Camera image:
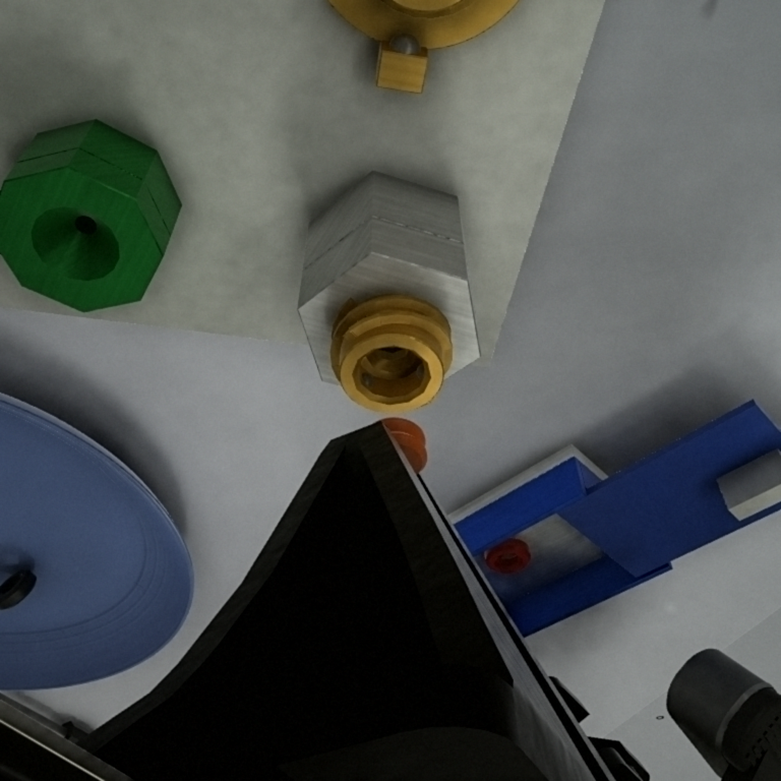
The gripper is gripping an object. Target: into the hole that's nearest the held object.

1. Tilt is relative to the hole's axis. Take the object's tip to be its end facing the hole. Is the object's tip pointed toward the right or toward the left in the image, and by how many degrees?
Toward the left, 3°
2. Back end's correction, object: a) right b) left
b
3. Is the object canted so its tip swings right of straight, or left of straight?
Left
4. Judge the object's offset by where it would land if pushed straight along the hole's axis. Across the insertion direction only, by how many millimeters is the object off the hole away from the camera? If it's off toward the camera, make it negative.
+5 mm
